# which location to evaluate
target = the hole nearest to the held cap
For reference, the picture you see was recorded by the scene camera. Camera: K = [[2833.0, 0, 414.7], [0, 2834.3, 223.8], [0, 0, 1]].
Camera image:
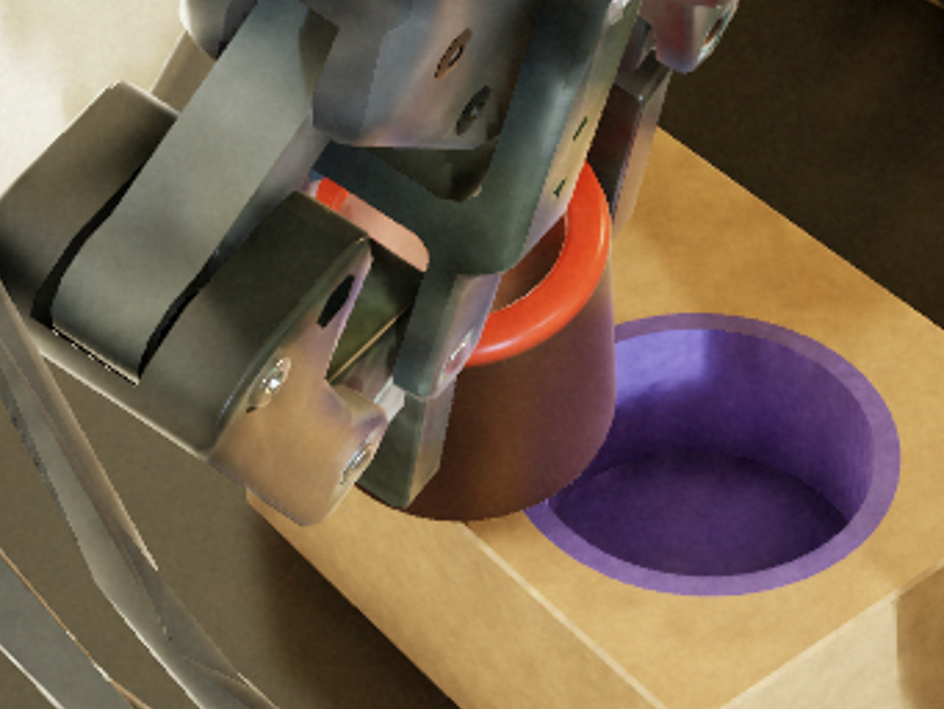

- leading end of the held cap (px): [462, 391]
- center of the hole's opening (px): [700, 447]
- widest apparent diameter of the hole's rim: 348 px
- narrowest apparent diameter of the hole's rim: 246 px
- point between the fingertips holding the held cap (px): [453, 318]
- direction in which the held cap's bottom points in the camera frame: [0.07, 0.59, 0.80]
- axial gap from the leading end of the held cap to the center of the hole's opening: 5.0 mm
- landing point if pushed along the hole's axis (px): [464, 419]
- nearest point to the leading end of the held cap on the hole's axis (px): [700, 419]

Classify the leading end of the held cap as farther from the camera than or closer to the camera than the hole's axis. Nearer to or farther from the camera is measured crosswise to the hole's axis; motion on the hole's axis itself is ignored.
farther

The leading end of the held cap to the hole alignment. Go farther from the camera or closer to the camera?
closer

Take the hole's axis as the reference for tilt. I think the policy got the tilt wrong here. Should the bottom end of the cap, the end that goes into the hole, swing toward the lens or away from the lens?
toward
